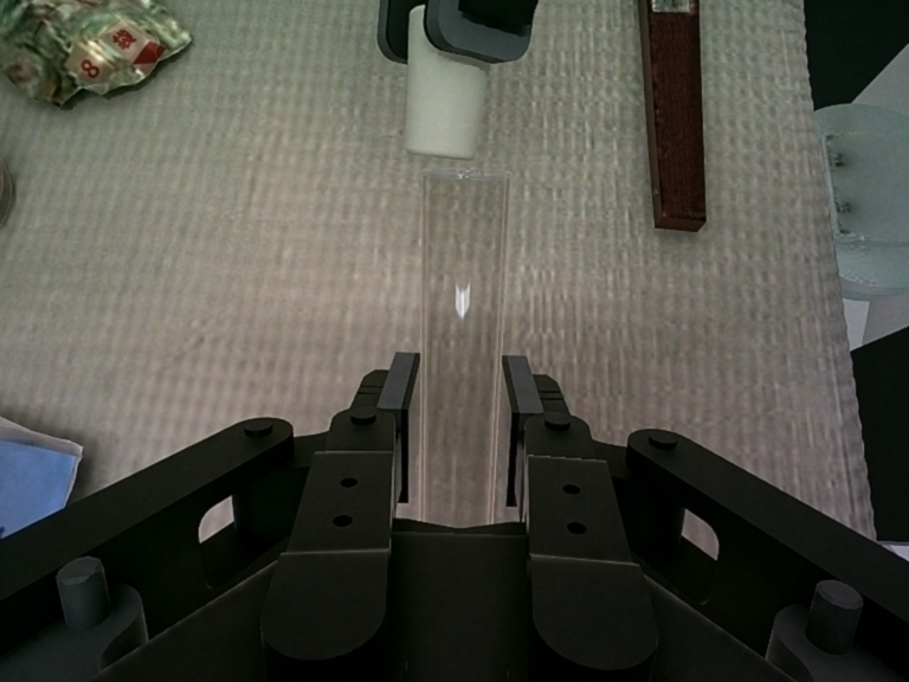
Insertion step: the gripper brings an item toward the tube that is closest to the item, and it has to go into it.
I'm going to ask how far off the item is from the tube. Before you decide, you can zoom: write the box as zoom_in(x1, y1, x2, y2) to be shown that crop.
zoom_in(290, 10, 530, 250)
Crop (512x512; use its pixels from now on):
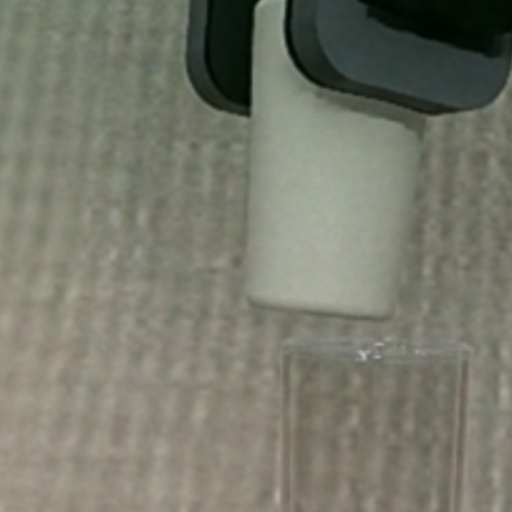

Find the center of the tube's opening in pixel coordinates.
[376, 343]

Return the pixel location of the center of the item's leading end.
[319, 315]

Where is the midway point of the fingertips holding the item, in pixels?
[343, 28]

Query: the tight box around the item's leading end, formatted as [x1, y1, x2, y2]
[244, 306, 393, 323]

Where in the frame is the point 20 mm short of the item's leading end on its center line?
[338, 117]

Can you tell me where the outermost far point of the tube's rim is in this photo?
[375, 337]

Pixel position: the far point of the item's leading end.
[320, 316]

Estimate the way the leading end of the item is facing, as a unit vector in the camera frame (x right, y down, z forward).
[-0.11, 0.96, 0.26]

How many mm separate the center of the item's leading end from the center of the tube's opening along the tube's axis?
2.3 mm

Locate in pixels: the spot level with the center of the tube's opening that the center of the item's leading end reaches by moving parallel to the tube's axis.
[318, 337]

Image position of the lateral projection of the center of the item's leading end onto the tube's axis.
[377, 319]

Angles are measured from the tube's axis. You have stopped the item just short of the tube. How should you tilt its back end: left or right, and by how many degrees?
Left, 5°

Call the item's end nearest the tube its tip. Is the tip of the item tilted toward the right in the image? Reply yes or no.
no

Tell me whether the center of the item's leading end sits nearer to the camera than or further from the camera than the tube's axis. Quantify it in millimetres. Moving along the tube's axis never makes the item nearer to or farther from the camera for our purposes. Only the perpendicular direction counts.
Can't tell exactly from this view: probably between 2.0 mm nearer and 14.0 mm further. I'd look again from closer, or from another side.

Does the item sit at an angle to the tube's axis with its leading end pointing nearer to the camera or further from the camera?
nearer
